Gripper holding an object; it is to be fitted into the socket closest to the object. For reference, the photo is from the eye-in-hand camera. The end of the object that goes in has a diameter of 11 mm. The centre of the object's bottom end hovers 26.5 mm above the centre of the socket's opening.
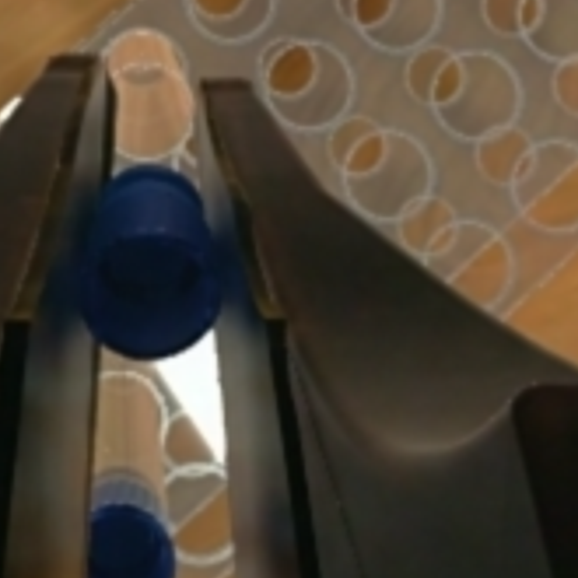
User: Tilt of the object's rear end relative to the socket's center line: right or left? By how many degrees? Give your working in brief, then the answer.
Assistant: Leading end at (150, 206)
10 mm back along its center line: (149, 258)
If it were straight, that would be at (150, 230)
The difference has a component of 1.2 px left
At about 10.57 px/mm, that's 1.2 / 10.57 = 0.1 mm
Its rear end leans asin(0.1 / 10) = 1° that way, so its leading end points right
Answer: Left, 1 degree
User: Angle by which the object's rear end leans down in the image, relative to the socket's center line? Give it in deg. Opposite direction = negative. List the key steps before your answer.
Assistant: Leading end at (150, 206)
10 mm back along its center line: (149, 258)
If it were straight, that would be at (150, 230)
The difference has a component of 29.7 px down in the image
At about 10.82 px/mm, that's 29.7 / 10.82 = 2.7 mm
Its rear end leans asin(2.7 / 10) = 16° that way, so its leading end points up in the image
Answer: 16
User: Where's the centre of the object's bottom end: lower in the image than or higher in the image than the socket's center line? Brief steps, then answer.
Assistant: Leading end at (150, 206), socket at (145, 110)
Gap along the axis ≈ 26.5 mm
Pushed straight in, it lands at (148, 159)
Its miss has a component of 48.5 px down in the image
Scale that way ≈ 8.25 px/mm
Offset = 48.5 / 8.25 = 5.9 mm
Answer: Lower
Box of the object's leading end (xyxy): [97, 157, 203, 255]
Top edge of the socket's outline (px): (145, 63)
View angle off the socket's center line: 8 degrees
